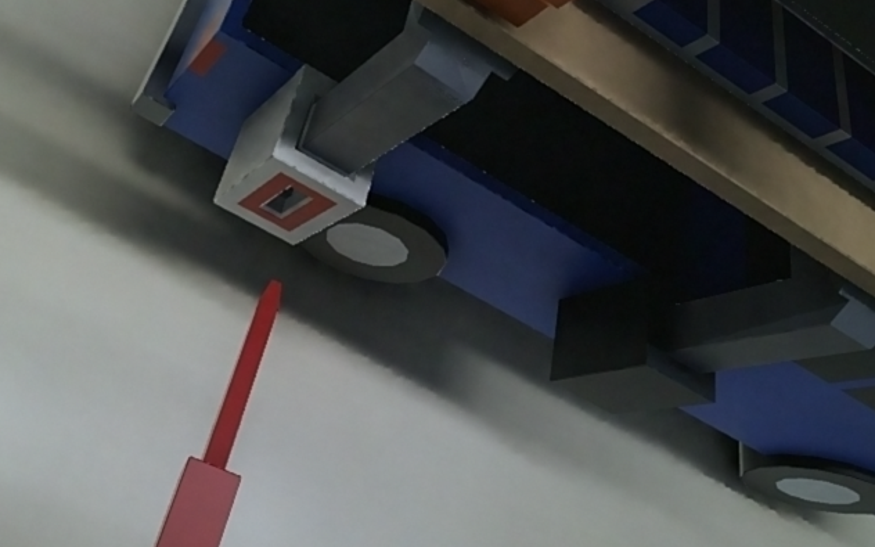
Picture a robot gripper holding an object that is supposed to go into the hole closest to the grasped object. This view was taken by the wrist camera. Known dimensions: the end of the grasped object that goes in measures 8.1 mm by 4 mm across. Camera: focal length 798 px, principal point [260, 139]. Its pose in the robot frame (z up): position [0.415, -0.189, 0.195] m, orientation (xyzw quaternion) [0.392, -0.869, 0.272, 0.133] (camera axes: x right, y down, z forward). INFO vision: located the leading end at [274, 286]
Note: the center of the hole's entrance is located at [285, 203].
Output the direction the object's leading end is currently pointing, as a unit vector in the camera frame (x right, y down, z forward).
[0.32, -0.80, 0.51]
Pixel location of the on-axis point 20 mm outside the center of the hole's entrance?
[255, 287]
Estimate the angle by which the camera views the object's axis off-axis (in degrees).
68 degrees
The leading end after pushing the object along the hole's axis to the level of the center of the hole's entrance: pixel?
[302, 203]
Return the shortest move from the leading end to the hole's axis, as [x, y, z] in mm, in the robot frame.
[2.1, 0.9, -3.6]
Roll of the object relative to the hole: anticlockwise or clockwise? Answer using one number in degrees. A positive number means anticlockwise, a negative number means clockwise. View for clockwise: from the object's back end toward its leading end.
18
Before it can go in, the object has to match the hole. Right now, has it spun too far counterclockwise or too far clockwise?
counterclockwise
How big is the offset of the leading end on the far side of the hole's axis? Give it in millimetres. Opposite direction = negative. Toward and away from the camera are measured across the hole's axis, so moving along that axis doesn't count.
-3
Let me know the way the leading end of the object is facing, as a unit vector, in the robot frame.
[0.38, -0.93, 0.02]
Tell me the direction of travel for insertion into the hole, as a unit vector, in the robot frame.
[0.38, -0.93, 0.00]
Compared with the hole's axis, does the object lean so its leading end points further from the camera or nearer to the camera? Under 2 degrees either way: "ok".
ok
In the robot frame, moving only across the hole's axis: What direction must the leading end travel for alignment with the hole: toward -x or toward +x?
+x
